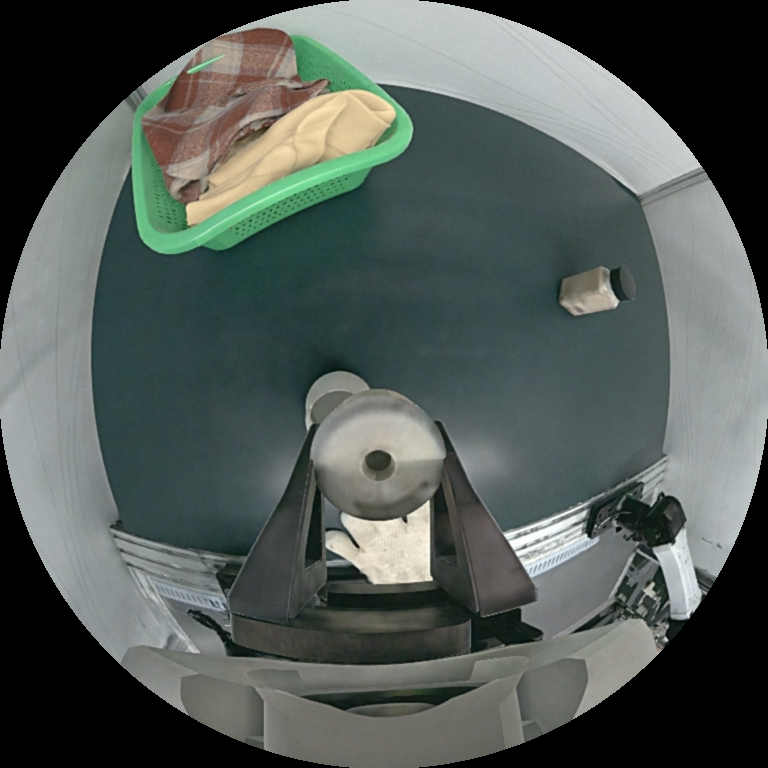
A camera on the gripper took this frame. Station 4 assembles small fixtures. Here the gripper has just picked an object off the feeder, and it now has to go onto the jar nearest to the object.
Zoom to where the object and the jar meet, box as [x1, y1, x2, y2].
[270, 300, 500, 530]
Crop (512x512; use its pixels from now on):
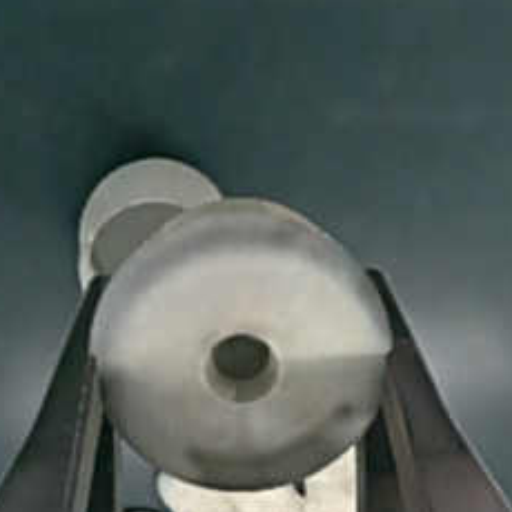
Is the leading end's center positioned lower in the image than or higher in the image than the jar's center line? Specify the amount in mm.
higher, 2 mm
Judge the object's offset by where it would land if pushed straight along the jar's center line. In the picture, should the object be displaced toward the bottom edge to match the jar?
Yes
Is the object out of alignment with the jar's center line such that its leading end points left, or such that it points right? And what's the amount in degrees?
right, 7°
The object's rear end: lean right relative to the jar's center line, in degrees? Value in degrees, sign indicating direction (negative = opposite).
-7
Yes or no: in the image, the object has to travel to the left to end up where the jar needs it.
Yes
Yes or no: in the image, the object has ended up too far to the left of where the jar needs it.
No
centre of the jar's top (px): (155,274)
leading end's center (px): (239,310)
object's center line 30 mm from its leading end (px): (240,356)
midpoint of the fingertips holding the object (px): (239,291)
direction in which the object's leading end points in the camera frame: [-0.03, -0.06, 1.00]
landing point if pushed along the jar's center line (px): (216,264)
